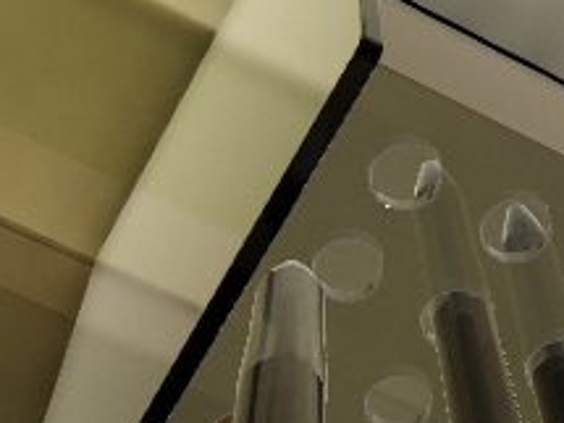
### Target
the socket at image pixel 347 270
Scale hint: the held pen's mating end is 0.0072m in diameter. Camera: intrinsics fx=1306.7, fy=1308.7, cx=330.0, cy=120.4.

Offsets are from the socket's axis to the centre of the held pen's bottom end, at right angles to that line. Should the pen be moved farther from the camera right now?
Yes
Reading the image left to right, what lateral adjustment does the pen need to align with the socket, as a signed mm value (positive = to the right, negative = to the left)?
+9.0 mm
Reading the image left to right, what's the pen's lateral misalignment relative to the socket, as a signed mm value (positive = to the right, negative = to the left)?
-9.0 mm
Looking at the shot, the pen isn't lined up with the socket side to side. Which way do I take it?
Right
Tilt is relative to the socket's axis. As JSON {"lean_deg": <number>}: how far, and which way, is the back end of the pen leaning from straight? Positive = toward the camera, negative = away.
{"lean_deg": 15}
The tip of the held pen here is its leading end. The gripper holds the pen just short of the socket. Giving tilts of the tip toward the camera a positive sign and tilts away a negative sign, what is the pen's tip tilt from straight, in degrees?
-15°
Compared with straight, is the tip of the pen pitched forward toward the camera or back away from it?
The tip is pitched back away from the camera.
